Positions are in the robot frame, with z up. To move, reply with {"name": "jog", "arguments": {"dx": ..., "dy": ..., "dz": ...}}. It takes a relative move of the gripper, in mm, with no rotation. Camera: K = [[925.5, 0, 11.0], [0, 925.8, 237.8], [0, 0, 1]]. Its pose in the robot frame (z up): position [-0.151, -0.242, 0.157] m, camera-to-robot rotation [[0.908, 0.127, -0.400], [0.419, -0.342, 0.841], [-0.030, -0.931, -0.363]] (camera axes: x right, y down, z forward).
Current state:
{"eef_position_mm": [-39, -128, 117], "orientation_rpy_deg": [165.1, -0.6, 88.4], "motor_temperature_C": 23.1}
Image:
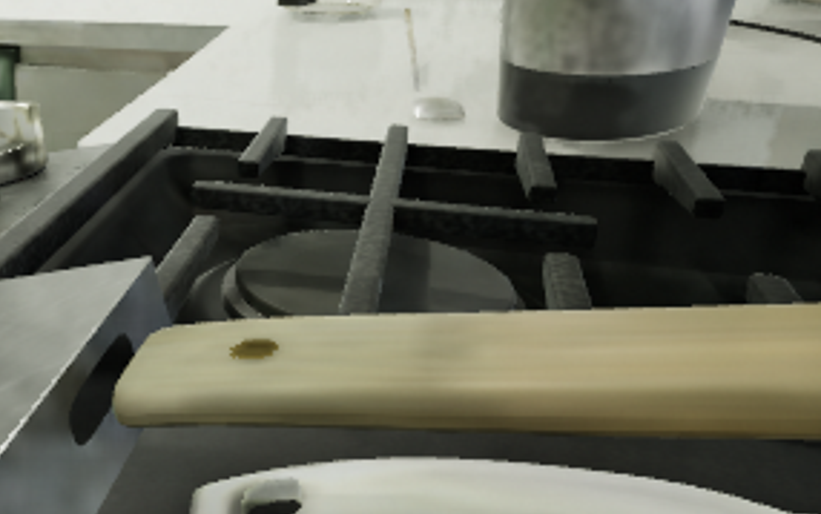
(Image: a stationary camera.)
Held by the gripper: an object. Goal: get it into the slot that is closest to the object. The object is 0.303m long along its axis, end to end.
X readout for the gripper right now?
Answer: -39 mm
